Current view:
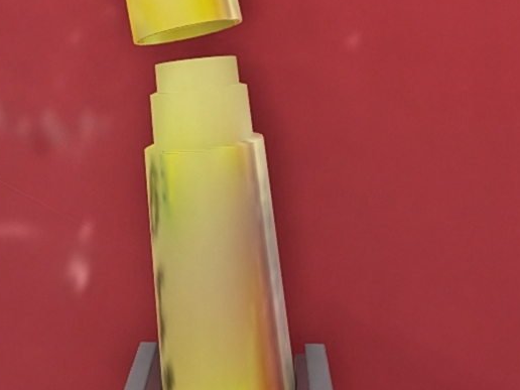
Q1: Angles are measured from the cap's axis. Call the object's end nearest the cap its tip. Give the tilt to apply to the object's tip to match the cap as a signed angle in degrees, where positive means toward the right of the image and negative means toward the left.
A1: -6°

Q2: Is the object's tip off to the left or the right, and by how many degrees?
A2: The right, 6°
